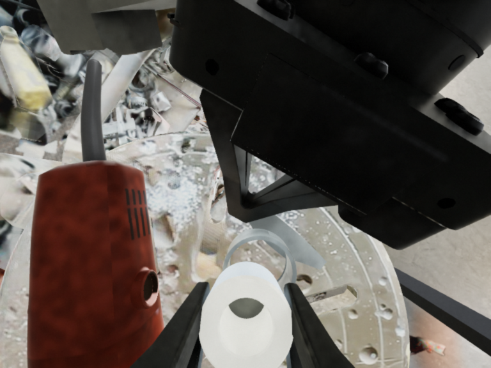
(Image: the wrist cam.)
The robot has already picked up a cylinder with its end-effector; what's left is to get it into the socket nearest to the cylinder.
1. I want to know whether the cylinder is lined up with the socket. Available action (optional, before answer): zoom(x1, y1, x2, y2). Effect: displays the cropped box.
zoom(180, 158, 390, 368)
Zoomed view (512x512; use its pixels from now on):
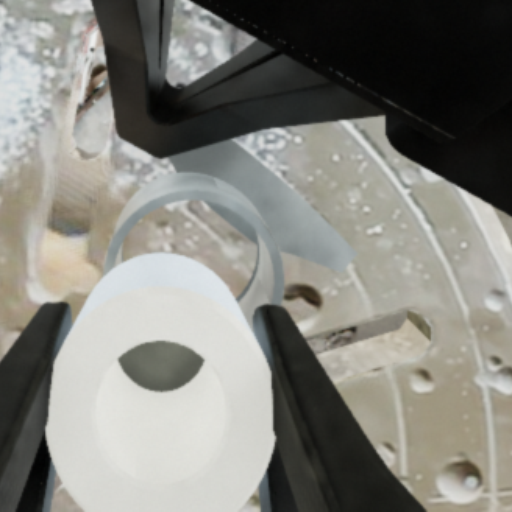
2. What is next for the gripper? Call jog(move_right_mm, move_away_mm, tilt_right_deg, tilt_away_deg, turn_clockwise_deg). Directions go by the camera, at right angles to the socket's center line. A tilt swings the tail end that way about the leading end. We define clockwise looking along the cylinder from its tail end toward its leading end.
jog(7.2, -9.6, -1, 9, 0)
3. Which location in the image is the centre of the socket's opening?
[193, 280]
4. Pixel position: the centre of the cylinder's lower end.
[161, 338]
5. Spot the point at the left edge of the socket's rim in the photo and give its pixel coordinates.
[112, 282]
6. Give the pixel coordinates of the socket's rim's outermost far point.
[195, 362]
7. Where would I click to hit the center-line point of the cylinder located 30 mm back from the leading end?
[160, 405]
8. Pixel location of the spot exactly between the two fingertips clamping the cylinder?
[162, 324]
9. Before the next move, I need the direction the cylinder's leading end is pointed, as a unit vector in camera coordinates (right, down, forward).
[0.01, 0.18, 0.98]
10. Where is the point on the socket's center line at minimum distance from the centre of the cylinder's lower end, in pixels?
[194, 291]
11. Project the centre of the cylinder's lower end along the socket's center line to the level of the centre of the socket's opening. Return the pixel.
[161, 326]
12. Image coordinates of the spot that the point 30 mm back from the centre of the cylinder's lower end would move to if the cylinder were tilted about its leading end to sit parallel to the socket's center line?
[157, 438]
